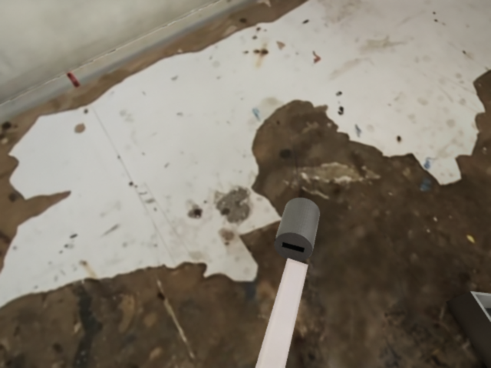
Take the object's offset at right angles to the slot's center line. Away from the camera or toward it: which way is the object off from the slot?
toward

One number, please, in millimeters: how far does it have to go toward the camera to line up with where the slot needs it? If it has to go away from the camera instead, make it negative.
-13.2 mm

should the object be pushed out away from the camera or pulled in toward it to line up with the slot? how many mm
pushed out away from the camera, 13.2 mm

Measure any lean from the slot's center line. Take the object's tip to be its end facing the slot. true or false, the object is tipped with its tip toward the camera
false

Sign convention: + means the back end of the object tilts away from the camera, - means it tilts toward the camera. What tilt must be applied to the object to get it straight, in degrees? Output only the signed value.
+3.7

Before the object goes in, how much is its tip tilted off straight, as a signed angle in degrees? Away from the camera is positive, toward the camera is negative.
+3.7°

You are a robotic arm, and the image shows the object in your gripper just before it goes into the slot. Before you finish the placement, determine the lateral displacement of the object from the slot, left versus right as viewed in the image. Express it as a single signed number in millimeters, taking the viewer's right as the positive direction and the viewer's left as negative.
+6.1 mm

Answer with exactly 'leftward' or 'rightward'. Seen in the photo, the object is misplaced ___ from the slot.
rightward

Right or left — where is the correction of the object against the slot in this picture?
Left
